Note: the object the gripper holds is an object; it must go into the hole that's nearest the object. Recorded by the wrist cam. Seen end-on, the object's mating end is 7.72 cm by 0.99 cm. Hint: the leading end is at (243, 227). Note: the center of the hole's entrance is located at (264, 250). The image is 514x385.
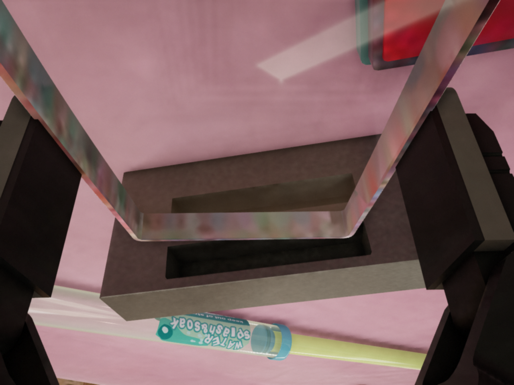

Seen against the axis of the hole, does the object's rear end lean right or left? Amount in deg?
right, 8 deg

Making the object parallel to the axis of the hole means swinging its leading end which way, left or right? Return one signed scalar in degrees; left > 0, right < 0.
-8

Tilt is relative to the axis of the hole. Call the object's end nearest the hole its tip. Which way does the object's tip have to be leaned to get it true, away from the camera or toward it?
Toward

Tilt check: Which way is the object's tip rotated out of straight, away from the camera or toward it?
The tip is rotated 14° away from the camera.

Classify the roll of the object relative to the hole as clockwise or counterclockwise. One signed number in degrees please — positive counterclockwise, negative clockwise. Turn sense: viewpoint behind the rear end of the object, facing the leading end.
-2

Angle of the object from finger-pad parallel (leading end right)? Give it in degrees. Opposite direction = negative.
-2

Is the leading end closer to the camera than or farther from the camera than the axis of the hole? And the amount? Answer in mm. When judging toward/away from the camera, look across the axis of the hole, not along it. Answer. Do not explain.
closer, 2.0 mm

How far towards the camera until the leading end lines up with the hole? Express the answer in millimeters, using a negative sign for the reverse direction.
-2.0

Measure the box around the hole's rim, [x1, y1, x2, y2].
[164, 221, 372, 279]

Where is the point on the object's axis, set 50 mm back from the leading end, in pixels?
(246, 154)

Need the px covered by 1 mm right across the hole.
2.5

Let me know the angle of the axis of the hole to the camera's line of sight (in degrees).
30 deg

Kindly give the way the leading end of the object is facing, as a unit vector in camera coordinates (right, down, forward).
[-0.04, 0.44, 0.90]

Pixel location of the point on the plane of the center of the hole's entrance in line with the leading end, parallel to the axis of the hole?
(254, 258)
